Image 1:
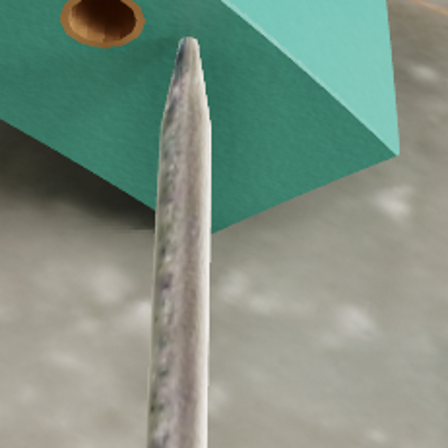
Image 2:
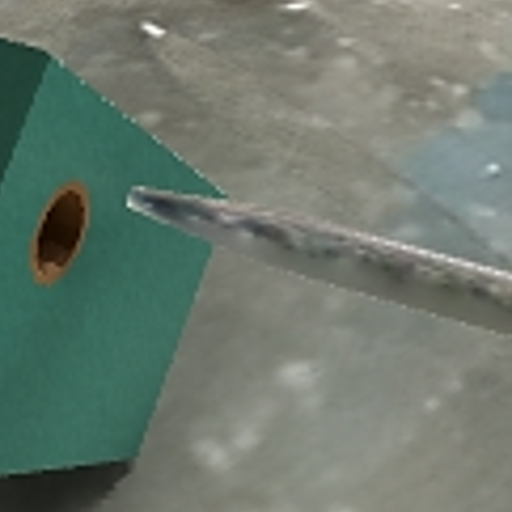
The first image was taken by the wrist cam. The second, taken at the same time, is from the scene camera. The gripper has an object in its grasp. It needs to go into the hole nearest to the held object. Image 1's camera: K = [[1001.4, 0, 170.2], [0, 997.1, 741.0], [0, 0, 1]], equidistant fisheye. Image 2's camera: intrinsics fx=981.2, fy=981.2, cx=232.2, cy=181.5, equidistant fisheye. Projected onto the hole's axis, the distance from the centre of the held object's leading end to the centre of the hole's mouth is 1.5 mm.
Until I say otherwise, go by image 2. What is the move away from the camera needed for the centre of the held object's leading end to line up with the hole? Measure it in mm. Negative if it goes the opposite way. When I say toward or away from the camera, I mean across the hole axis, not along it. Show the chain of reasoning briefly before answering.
Image 2: leading end at [132, 197], hole at [60, 233]
Image 1: leading end at [188, 43], hole at [102, 19]
Let g be the gap along the axis, d the offset away from image 2's camera, and s the offset downward in image 2
s ≈ -5.0 mm
In image 2 it looks 5.0 mm out along the axis: 0.9 g + 0.44 d + 0.02 s = 5.0
In image 1 it looks 9.7 mm across the axis (right is positive): 0.82 d - 0.57 s = 9.7
Solving: g = 1.6 mm, d = 8.4 mm
So: -8.4
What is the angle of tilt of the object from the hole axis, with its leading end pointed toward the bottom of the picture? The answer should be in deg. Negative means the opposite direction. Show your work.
Leading end at [132, 197]
30 mm back along its center line: [456, 289]
If it were straight, that would be at [451, 303]
The difference has a component of 14.6 px toward the top of the picture
At about 12.08 px/mm, that's 14.6 / 12.08 = 1.2 mm
Its tail end leans asin(1.2 / 30) = 2° that way, so its leading end points toward the bottom of the picture
So: +2
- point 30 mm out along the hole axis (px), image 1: [75, 224]
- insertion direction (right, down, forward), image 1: [0.05, -0.99, 0.11]
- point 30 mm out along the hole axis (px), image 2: [406, 355]
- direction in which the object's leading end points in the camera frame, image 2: [-0.92, -0.25, 0.31]
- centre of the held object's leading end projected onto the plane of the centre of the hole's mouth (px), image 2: [118, 192]
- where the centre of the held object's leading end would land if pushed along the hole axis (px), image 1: [189, 34]
